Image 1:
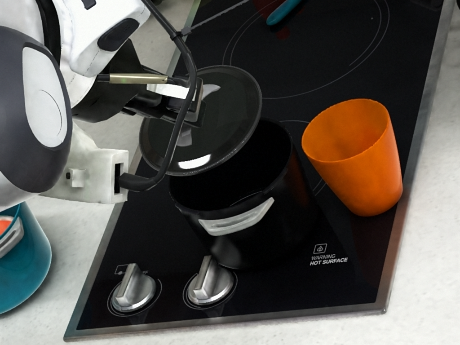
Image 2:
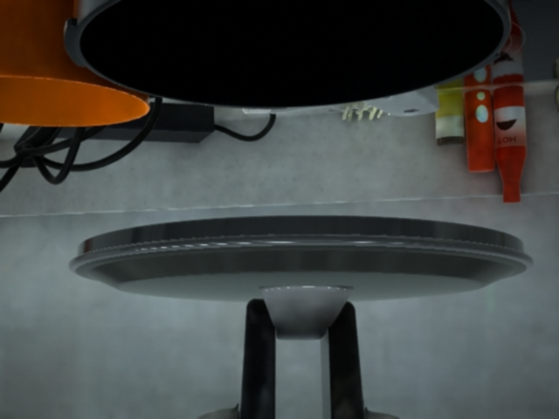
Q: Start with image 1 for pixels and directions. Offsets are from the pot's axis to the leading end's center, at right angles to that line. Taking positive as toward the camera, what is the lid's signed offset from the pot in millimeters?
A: +4.0 mm
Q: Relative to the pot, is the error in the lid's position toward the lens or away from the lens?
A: Toward the lens
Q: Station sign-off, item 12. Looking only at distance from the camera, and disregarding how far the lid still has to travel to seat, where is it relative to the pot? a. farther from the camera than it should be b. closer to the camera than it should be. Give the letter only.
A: b
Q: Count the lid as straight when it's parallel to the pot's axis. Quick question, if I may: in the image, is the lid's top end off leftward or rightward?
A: It is off 6° leftward.
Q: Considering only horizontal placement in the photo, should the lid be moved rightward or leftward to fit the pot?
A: It should be moved rightward.
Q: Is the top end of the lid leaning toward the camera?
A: Yes
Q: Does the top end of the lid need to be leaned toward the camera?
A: No
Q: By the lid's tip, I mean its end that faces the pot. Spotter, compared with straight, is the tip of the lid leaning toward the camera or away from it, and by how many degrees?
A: Away from the camera, 8°
